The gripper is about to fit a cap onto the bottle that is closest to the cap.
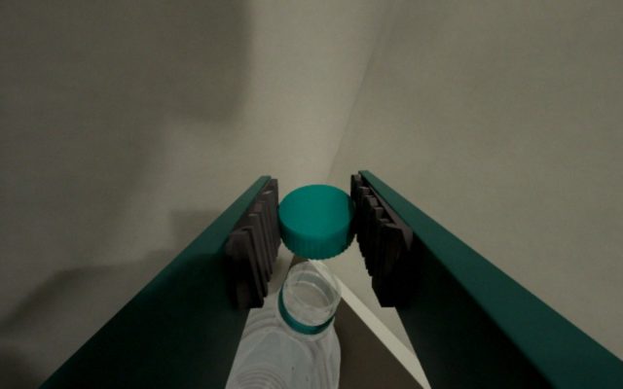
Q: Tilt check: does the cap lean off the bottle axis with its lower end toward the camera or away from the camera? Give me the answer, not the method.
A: Away

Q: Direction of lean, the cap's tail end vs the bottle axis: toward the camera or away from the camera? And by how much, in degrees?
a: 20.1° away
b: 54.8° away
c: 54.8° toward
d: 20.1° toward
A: d

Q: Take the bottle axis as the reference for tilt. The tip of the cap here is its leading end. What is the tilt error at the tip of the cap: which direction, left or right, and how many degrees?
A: Right, 14.6°

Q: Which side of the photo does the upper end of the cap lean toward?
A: The left.
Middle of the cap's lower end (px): (317, 226)
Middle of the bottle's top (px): (315, 282)
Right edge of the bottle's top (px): (342, 295)
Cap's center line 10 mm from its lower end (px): (316, 209)
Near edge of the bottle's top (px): (306, 307)
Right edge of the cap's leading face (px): (355, 236)
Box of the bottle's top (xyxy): [287, 260, 342, 311]
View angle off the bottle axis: 43.9°
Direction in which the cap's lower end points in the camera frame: [0.06, 0.79, 0.61]
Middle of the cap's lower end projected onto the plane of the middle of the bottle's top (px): (298, 276)
